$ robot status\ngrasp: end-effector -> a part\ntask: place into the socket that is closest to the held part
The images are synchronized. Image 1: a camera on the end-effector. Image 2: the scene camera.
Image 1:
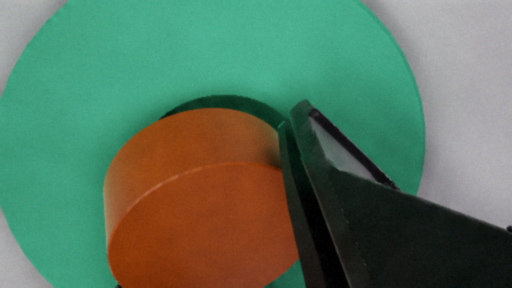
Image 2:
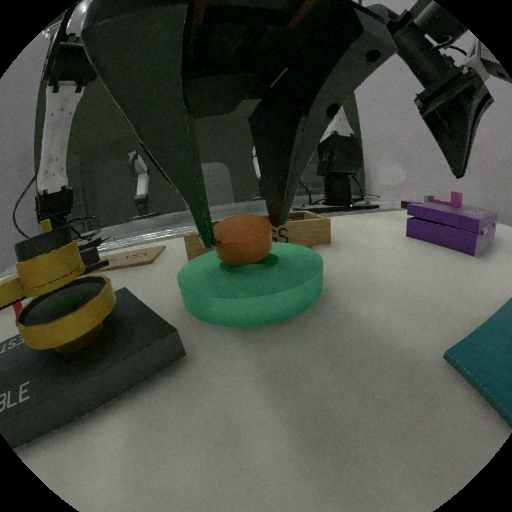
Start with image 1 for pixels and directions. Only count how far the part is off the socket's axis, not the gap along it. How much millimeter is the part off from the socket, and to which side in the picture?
4.4 mm to the left
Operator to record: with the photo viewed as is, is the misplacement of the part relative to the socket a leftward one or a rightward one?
Leftward
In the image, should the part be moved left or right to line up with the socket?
Right
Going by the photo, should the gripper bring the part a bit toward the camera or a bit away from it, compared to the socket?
A bit away from the camera, 3.6 mm.
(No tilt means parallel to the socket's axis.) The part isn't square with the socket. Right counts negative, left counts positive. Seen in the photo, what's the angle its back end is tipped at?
-7°
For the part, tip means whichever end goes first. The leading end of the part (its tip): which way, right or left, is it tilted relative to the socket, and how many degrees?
Left, 7°
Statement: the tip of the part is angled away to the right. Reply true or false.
false
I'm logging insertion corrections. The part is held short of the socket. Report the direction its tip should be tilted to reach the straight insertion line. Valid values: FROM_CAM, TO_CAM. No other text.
FROM_CAM
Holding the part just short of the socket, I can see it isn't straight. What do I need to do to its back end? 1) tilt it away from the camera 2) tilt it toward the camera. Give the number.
2
